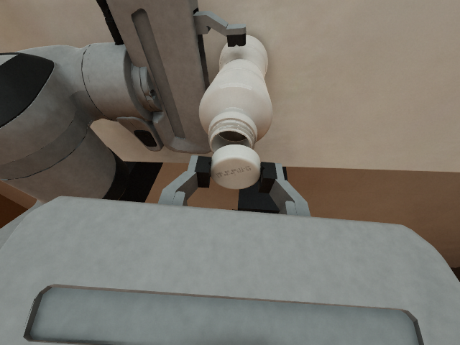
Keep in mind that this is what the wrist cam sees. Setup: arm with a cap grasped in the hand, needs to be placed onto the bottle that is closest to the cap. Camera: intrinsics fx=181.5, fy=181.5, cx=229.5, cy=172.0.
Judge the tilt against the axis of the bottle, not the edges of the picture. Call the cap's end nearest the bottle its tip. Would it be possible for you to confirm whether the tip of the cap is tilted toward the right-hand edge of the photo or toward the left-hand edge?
It is tilted toward the left-hand edge.
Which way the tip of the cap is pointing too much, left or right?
It points too much to the left.
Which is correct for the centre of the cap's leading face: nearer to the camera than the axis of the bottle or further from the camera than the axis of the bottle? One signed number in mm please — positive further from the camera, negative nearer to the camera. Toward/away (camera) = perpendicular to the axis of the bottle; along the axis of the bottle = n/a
10.4
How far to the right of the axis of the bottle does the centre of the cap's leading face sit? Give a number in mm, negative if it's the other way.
5.4
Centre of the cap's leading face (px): (235, 162)
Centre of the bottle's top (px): (230, 147)
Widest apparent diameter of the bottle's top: 43 px
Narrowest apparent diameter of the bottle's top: 32 px
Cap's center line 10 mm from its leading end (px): (235, 172)
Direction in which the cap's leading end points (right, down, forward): [0.05, -0.75, 0.66]
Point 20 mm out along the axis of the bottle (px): (227, 166)
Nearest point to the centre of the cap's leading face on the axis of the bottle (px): (229, 152)
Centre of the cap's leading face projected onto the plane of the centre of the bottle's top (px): (236, 157)
